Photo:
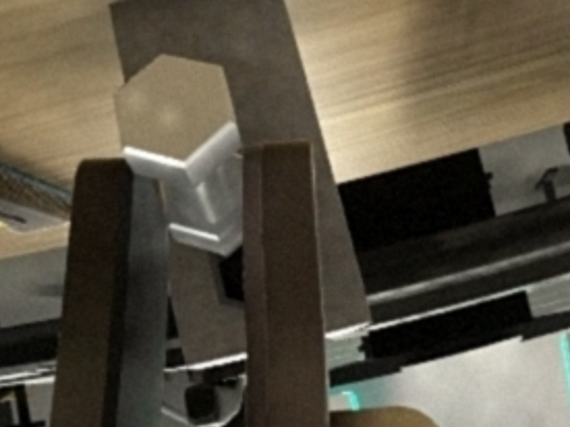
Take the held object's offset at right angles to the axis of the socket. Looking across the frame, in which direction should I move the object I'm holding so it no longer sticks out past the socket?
To the right.
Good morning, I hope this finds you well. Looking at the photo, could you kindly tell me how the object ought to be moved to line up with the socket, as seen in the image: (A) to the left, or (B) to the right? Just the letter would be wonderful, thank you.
B
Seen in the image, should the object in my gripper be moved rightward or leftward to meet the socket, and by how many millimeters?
Rightward, 6.8 mm
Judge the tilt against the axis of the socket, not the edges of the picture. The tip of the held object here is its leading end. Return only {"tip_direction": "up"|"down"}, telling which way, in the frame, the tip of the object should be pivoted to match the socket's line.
{"tip_direction": "up"}
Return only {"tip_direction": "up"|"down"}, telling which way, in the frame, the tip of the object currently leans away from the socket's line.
{"tip_direction": "down"}
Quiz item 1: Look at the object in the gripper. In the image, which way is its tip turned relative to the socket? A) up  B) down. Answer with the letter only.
B
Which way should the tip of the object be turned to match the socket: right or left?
Left
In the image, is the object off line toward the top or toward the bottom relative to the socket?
Toward the top
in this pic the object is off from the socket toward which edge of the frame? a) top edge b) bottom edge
a
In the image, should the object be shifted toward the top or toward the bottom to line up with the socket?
Toward the bottom
